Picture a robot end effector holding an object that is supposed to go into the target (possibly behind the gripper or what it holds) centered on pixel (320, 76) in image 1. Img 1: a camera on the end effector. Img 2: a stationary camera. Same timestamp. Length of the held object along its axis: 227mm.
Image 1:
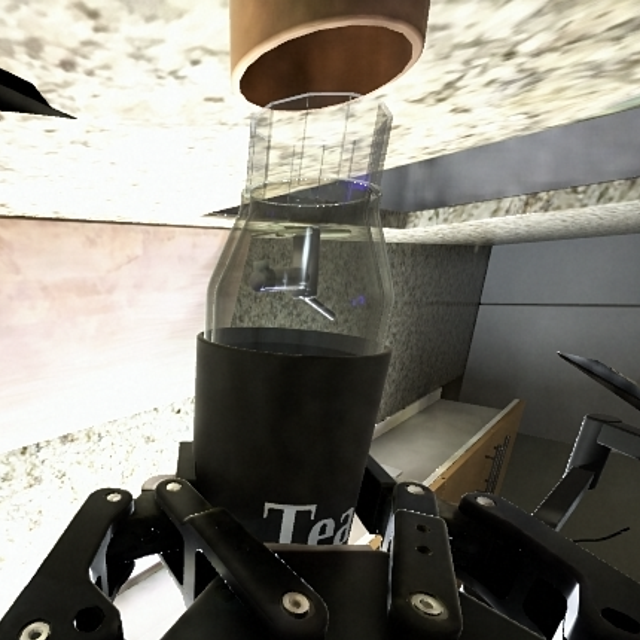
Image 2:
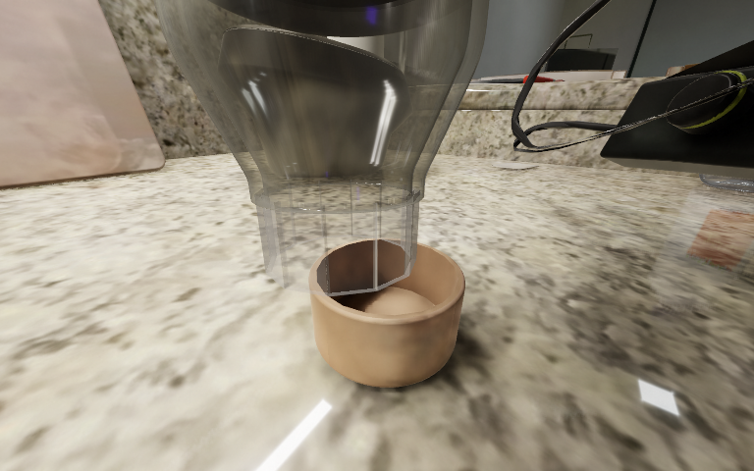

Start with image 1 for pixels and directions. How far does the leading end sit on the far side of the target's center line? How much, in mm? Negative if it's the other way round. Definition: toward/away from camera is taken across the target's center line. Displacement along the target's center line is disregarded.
13.2
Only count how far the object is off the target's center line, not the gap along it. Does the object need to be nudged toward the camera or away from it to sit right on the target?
Toward it
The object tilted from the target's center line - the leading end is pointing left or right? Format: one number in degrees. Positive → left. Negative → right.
-5
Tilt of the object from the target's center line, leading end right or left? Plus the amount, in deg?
Right, 5°
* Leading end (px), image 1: (317, 123)
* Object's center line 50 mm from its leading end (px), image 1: (294, 301)
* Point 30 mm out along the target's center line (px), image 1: (313, 208)
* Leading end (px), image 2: (343, 257)
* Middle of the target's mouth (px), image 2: (386, 268)
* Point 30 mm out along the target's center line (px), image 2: (389, 169)
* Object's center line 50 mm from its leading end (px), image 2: (334, 49)
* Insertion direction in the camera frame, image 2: [-0.01, 0.91, 0.41]
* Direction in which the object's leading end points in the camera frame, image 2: [0.00, 0.95, 0.32]
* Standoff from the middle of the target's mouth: 6.1 mm
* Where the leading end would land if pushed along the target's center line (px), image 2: (344, 276)
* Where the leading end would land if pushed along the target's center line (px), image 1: (319, 97)
